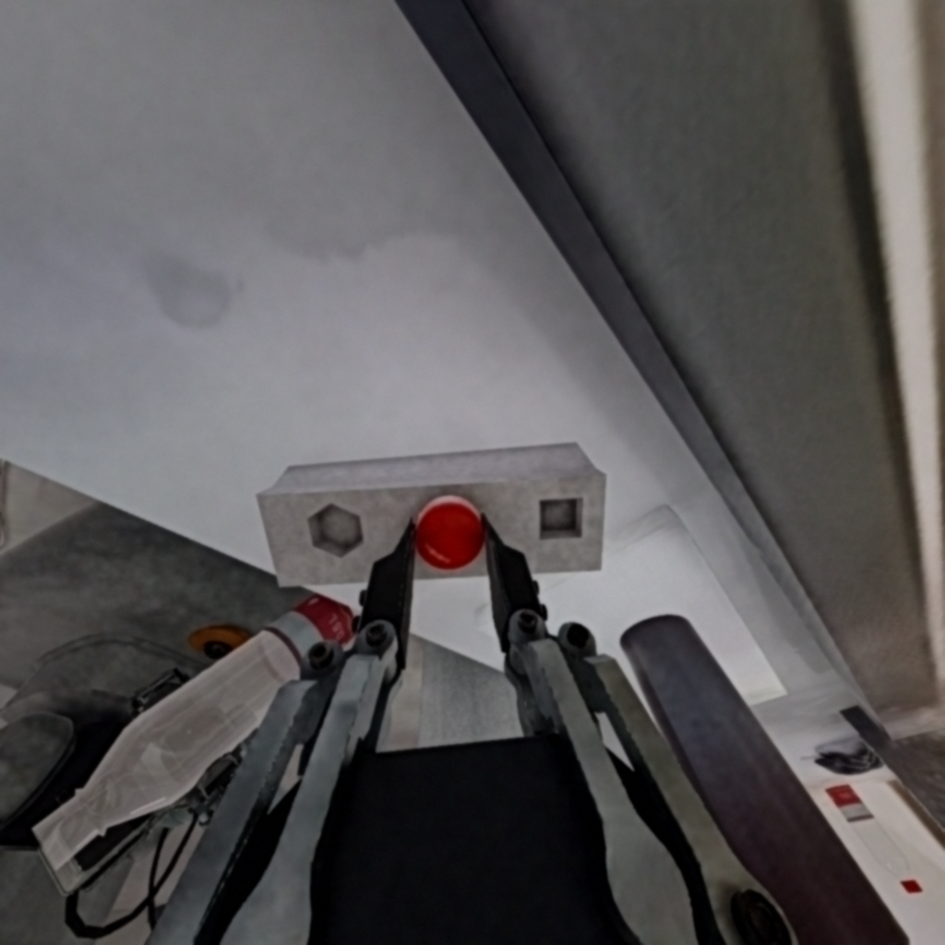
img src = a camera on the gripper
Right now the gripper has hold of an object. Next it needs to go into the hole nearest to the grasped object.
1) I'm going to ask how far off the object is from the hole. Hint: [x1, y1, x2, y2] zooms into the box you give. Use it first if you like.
[400, 460, 540, 600]
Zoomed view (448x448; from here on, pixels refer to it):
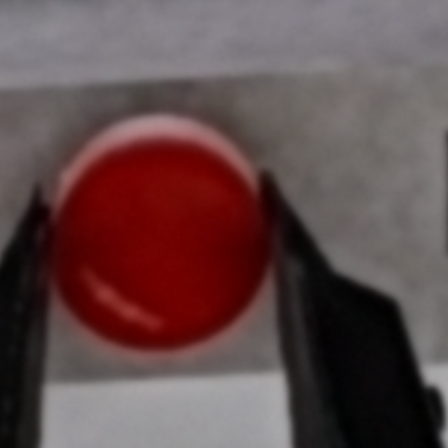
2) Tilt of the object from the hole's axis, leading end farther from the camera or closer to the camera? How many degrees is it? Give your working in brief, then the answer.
If it were straight, the object would be seen about 25° from end-on
It's seen about 24° from end-on
Its back end leans 25 - 24 = 1° closer to the camera, so its leading end points farther from the camera
Answer: farther, 1°
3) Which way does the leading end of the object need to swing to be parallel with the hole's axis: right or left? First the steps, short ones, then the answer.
Leading end at (158, 209)
10 mm back along its center line: (160, 237)
If it were straight, that would be at (153, 238)
The difference has a component of 6.5 px right
At about 6.85 px/mm, that's 6.5 / 6.85 = 0.9 mm
Its back end leans asin(0.9 / 10) = 5° that way, so its leading end points left
Answer: right
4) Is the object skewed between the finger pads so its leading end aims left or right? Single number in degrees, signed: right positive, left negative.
0
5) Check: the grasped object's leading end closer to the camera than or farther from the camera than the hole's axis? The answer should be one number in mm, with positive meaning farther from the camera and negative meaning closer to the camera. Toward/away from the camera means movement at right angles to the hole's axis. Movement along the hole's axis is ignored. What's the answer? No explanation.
-6.4
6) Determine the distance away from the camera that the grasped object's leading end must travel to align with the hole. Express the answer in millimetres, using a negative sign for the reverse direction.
+6.4
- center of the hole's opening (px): (153, 209)
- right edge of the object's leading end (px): (256, 222)
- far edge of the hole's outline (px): (138, 295)
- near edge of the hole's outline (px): (170, 118)
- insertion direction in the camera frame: [0.00, -0.25, 0.97]
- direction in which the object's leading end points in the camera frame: [-0.10, -0.24, 0.97]
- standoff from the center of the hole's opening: 13.4 mm
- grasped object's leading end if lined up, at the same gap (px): (146, 245)
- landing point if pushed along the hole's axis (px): (164, 176)
